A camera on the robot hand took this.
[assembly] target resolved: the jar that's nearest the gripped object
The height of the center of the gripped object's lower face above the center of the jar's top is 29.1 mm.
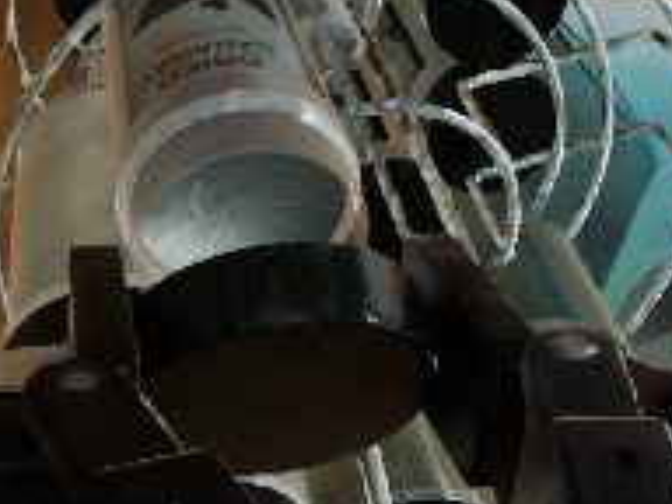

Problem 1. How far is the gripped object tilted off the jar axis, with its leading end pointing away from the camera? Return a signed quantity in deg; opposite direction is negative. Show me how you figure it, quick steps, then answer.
If it were straight, the gripped object would be seen about 43° from end-on
It's seen about 59° from end-on
Its back end leans 59 - 43 = 16° farther from the camera, so its leading end points closer to the camera
Answer: -16
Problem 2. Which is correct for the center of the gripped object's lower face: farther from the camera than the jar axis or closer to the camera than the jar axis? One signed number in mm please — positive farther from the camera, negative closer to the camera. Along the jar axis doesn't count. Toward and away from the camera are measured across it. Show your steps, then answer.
Leading end at (269,332), jar at (251,247)
Gap along the axis ≈ 29.1 mm
Pushed straight on, it lands at (242,214)
Its miss has a component of 34.5 px closer to the camera
Scale that way ≈ 4.78 px/mm
Offset = 34.5 / 4.78 = 7.2 mm
Answer: -7.2
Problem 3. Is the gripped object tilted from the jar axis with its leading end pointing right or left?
Right
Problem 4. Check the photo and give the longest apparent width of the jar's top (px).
242 px
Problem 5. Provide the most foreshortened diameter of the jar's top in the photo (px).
186 px
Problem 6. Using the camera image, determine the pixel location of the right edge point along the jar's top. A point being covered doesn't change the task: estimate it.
(369,217)
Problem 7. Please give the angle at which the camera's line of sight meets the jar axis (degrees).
39 deg
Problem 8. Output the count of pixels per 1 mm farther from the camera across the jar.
4.7
